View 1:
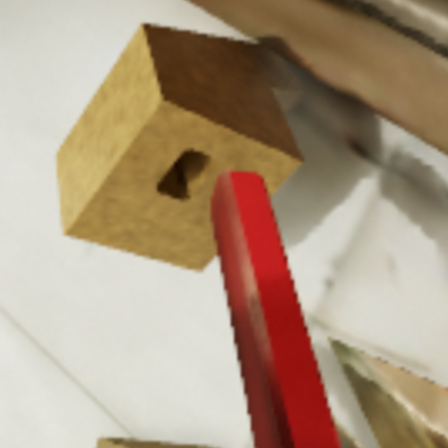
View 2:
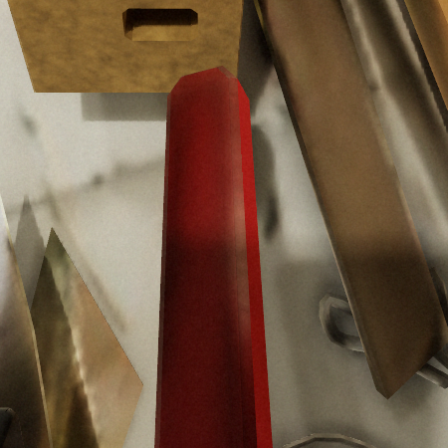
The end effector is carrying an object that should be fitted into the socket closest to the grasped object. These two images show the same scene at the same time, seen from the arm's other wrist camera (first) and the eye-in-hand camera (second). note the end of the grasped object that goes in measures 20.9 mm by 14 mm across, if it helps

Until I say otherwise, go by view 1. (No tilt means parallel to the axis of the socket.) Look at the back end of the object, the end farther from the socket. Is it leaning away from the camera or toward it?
Toward it

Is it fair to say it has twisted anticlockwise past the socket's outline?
Yes

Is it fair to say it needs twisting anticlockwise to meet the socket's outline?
No

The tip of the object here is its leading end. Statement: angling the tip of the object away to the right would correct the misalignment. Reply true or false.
false

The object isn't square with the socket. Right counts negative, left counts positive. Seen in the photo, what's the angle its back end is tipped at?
4.0°

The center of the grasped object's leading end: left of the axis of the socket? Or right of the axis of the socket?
right

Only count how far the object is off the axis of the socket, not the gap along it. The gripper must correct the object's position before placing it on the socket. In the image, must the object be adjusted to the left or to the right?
To the left

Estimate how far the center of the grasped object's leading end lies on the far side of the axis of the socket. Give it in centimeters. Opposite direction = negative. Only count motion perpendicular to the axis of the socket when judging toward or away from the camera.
-0.5

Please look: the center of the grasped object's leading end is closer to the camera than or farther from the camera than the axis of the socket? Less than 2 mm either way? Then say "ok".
closer

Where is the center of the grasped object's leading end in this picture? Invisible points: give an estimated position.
(234, 185)

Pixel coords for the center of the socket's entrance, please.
(187, 175)

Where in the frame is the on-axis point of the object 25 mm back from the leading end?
(246, 240)

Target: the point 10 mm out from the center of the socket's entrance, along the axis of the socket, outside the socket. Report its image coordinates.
(192, 195)

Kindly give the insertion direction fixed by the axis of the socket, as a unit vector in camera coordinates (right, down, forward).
[-0.25, -0.71, 0.65]

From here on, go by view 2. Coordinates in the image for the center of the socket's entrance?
(160, 25)

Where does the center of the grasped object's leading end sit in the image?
(208, 81)

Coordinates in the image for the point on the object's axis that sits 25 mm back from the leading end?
(208, 155)

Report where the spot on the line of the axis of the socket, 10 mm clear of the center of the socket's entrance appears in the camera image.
(159, 52)

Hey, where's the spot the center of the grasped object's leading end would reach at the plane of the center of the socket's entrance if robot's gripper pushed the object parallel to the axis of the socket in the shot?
(207, 37)

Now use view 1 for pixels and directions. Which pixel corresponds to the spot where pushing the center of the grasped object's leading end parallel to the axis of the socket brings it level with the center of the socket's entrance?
(223, 153)
